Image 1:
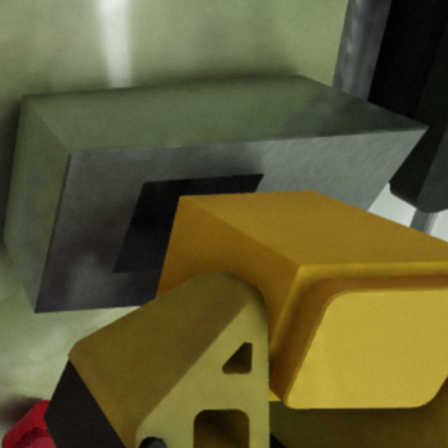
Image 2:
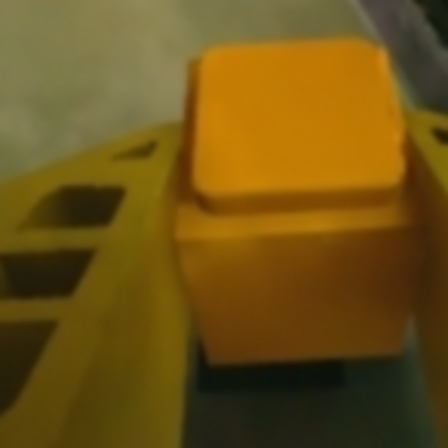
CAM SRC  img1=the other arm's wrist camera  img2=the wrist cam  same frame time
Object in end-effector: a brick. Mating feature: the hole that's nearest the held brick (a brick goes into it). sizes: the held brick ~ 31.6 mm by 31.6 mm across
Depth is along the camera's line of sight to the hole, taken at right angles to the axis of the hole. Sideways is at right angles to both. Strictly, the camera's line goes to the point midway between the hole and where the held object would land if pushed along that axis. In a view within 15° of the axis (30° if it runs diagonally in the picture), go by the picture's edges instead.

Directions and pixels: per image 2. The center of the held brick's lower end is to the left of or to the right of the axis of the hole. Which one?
right

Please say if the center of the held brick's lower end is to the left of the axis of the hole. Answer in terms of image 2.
no

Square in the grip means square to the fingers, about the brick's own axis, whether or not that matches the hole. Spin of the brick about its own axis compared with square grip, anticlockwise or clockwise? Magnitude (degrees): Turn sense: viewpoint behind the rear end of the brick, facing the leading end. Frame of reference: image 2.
0.8° anticlockwise

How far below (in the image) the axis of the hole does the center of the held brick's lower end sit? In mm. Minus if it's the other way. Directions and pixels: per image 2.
-2

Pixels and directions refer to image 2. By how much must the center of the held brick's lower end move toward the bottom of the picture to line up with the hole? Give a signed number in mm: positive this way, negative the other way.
+2

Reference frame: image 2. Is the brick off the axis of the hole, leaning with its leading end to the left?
no

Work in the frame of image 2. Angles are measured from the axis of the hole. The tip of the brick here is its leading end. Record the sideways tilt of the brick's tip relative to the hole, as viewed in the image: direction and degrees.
Right, 4.5°

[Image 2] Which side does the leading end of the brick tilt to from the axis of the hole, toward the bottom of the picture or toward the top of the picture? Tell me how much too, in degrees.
12.7° down

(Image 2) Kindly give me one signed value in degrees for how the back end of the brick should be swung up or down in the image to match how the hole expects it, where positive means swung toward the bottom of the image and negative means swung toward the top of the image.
+12.7°
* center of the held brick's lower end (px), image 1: (228, 250)
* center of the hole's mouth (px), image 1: (182, 227)
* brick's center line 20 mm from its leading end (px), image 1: (285, 288)
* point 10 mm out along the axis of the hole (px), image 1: (203, 248)
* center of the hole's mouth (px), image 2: (272, 294)
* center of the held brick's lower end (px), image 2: (297, 266)
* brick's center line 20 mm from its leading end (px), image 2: (295, 203)
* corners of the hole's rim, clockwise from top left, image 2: (194, 214), (344, 211), (364, 386), (187, 392)
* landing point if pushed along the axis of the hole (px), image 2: (293, 285)
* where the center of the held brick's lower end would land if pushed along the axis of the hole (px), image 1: (198, 222)
